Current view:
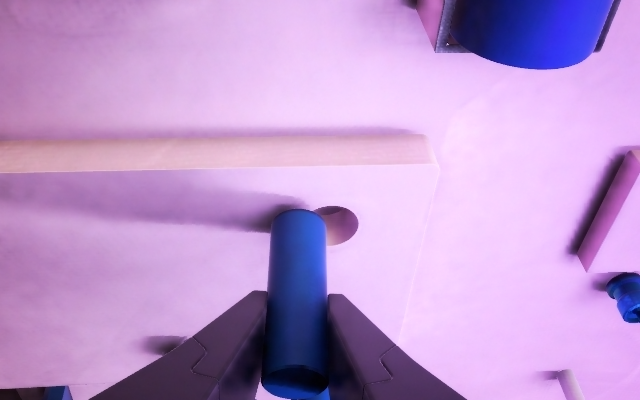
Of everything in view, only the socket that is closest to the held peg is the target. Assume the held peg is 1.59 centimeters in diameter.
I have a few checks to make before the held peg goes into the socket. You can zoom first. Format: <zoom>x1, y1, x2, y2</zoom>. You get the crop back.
<zoom>130, 110, 420, 400</zoom>
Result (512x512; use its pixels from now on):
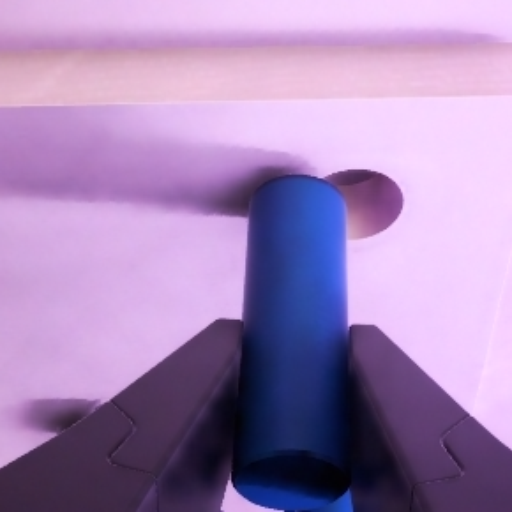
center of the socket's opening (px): [352, 206]
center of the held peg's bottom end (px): [297, 205]
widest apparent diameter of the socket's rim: 101 px
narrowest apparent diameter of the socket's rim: 69 px
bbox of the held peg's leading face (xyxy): [249, 171, 346, 237]
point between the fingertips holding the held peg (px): [306, 341]
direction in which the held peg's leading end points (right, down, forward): [-0.01, -0.71, 0.71]
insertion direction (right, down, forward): [-0.09, -0.69, 0.72]
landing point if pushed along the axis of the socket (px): [296, 190]
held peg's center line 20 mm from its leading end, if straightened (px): [306, 301]
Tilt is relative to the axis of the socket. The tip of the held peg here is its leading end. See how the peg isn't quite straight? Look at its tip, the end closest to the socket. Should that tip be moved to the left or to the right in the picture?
Left
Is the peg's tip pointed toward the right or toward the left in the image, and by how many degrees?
Toward the right, 5°
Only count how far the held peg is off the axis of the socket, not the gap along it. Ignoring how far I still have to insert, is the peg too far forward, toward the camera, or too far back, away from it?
It's too far forward.
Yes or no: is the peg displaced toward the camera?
Yes
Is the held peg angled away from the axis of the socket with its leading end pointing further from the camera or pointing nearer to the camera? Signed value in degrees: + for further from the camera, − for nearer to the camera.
-1
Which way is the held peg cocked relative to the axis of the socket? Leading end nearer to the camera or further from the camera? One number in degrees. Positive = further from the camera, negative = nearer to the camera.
-1
